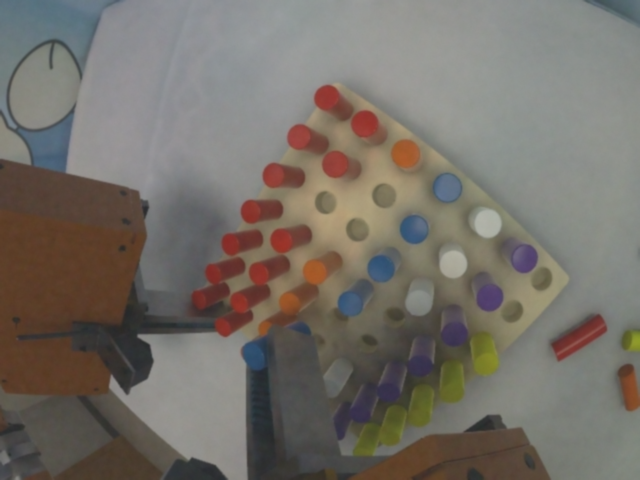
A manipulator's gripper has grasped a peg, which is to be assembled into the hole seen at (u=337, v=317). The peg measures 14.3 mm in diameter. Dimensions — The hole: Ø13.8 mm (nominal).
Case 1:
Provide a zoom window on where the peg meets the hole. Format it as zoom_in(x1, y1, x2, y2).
zoom_in(240, 260, 370, 390)
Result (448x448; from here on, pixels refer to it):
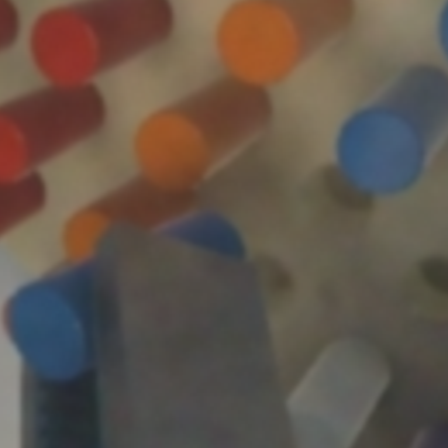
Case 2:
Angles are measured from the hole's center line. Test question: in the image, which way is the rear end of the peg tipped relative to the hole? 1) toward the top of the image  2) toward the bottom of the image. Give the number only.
1
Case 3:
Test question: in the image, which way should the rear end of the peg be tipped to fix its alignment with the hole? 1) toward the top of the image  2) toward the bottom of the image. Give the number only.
2
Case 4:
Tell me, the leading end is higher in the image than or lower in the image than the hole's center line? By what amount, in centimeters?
higher, 0.30 cm
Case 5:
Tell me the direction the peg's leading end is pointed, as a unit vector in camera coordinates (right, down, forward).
[0.51, -0.05, 0.86]
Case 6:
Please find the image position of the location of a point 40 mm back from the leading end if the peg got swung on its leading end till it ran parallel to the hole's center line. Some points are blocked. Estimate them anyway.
[85, 363]
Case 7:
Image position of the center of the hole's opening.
[337, 198]
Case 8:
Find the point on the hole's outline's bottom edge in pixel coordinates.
[337, 232]
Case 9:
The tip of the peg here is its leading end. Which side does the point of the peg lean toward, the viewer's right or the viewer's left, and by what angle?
The viewer's right, 9°
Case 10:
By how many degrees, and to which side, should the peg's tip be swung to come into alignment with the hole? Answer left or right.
9 degrees, left
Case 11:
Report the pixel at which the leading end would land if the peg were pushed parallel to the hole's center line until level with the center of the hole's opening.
[290, 178]
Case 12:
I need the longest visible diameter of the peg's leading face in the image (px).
87 px
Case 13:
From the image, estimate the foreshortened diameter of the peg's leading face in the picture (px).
67 px
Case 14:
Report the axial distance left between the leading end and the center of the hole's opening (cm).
3.62 cm
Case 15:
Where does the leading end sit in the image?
[211, 251]
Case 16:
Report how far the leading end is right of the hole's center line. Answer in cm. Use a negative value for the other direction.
-0.96
